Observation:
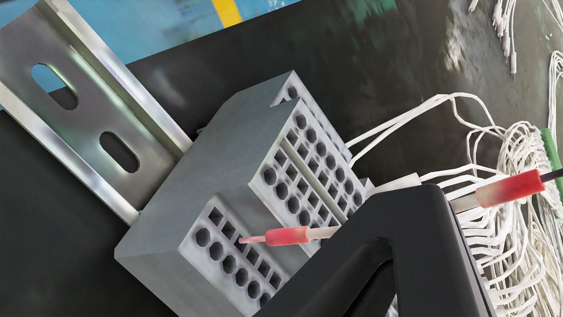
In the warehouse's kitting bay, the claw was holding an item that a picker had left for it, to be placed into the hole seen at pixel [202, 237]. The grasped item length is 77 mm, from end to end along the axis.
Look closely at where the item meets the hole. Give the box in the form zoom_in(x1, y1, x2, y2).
zoom_in(160, 120, 340, 300)
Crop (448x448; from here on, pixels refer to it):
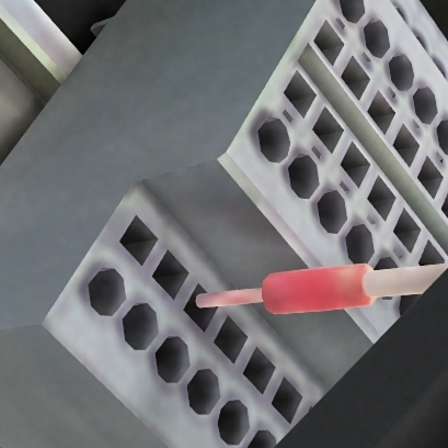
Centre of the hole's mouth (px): (106, 291)
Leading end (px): (199, 301)
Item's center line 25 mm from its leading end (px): (408, 252)
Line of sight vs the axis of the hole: 39°
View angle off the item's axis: 48°
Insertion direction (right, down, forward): [-0.74, 0.21, 0.64]
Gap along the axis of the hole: 1.6 mm
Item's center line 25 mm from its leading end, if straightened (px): (399, 271)
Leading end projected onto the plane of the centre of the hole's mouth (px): (188, 303)
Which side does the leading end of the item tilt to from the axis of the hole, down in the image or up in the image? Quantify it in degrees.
Down, 3°
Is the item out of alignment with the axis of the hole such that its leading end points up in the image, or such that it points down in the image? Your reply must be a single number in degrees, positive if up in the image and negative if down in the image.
-3
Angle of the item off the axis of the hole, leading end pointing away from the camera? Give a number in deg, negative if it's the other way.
-4
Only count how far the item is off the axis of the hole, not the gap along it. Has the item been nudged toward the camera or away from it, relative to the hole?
Away from it
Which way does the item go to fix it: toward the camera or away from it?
Toward the camera, 10.0 mm.
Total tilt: 5°
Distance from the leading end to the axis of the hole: 10.3 mm
